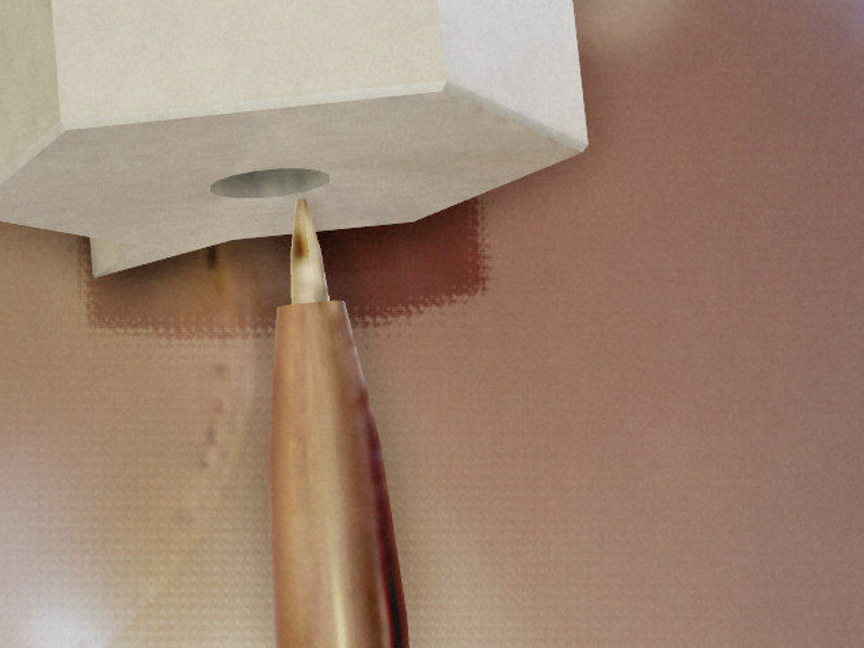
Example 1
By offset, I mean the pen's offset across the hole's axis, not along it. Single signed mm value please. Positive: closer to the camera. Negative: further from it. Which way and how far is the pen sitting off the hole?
6.2

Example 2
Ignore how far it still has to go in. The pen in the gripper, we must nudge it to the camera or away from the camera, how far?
Away from the camera, 6.2 mm.

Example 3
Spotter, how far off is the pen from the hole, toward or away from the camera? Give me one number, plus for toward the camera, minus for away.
+6.2 mm

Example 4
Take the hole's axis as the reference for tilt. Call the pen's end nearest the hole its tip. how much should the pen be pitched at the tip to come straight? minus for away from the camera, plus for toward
-4°

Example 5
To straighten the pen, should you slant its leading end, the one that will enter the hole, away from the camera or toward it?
away

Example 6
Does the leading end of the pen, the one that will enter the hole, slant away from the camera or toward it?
toward

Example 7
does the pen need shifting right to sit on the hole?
no

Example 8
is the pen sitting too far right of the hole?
yes

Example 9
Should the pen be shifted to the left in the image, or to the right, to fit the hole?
It should be shifted to the left.
